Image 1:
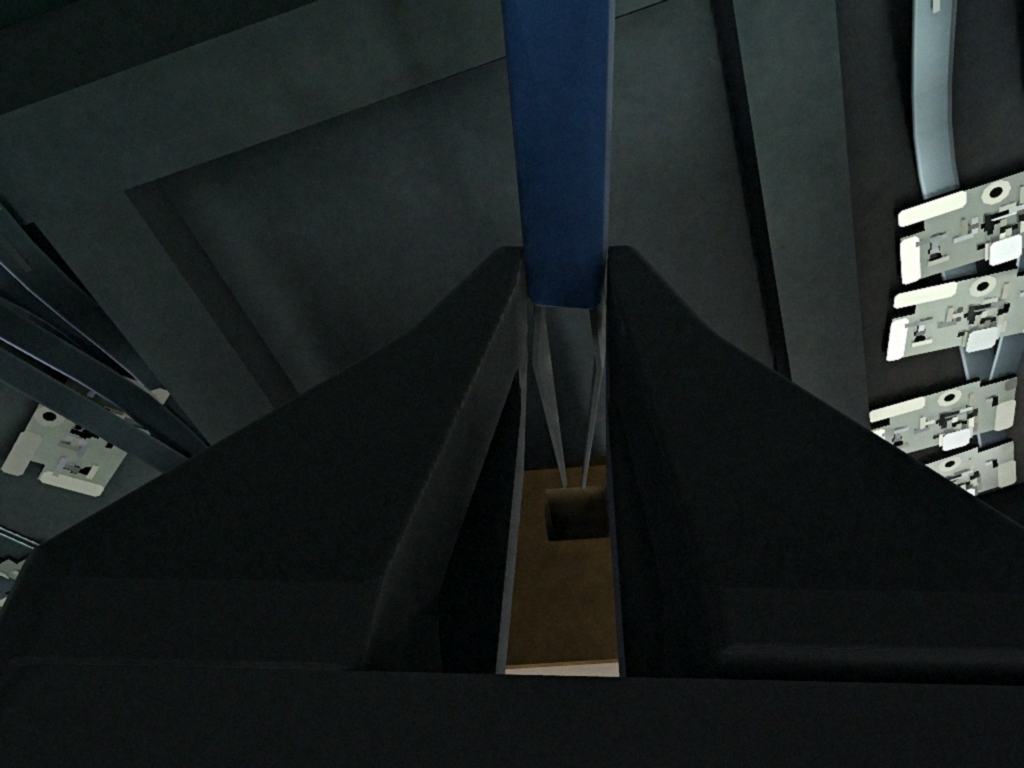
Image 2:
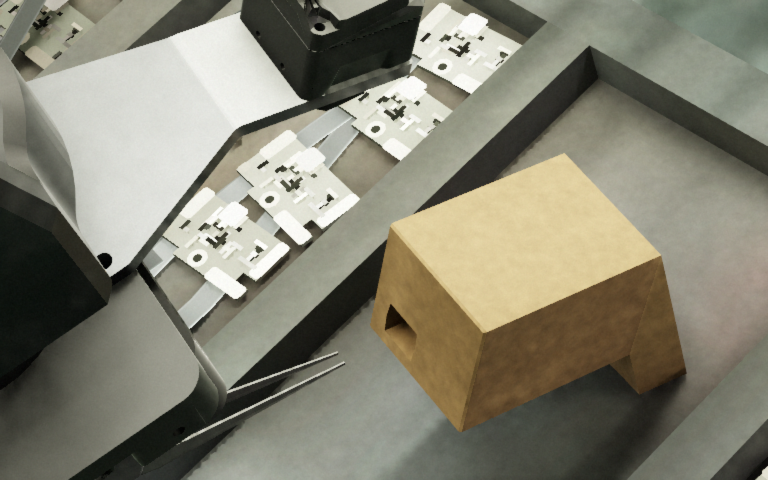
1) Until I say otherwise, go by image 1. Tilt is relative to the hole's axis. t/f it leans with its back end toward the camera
false
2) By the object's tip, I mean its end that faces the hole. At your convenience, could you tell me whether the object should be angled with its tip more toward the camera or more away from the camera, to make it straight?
Away
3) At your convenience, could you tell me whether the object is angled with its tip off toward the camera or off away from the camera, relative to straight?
Toward
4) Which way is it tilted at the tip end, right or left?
left
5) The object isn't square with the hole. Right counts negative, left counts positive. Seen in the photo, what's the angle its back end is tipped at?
-2°
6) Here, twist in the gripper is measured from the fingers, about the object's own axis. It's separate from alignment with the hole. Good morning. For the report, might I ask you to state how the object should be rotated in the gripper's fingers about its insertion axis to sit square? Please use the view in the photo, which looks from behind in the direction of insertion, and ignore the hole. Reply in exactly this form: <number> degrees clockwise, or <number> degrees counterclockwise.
5 degrees counterclockwise
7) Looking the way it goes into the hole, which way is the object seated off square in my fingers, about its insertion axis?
Clockwise
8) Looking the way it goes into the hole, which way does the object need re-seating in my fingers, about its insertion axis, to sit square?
Counterclockwise
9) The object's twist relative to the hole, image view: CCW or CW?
CW
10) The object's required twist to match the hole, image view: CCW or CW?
CCW
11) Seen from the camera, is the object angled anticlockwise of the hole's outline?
No
